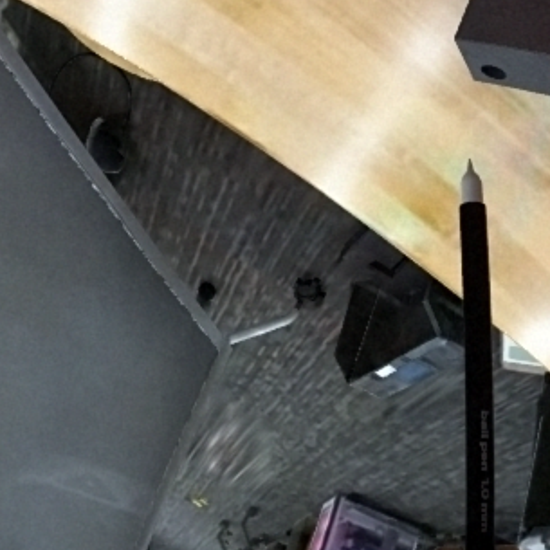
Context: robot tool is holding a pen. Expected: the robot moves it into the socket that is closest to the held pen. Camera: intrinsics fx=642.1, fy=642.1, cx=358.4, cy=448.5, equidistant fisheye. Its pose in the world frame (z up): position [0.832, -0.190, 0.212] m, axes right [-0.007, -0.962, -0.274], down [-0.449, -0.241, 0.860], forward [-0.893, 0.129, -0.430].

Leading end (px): x=469, y=159
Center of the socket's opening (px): x=493, y=72
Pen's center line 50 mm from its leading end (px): x=477, y=331
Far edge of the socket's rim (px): x=491, y=78
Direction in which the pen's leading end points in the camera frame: [0.00, -1.00, 0.05]
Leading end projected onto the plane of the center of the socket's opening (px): x=502, y=67
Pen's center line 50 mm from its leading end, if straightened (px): x=410, y=324
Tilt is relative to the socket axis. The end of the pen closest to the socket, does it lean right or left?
It leans left.
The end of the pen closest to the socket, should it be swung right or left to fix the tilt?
It should be swung right.
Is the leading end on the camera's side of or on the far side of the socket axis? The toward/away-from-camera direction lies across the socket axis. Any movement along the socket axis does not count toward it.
Camera's side
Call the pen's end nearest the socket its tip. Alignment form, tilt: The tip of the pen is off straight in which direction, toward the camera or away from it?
The tip is off straight by 11° away from the camera.
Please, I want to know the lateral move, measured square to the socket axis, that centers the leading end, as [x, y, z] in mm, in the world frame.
[-3.8, 2.5, -2.9]
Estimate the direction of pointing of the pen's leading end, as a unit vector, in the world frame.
[0.41, 0.25, -0.88]
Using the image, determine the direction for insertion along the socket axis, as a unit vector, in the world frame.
[0.54, -0.12, -0.83]
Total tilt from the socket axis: 22 deg
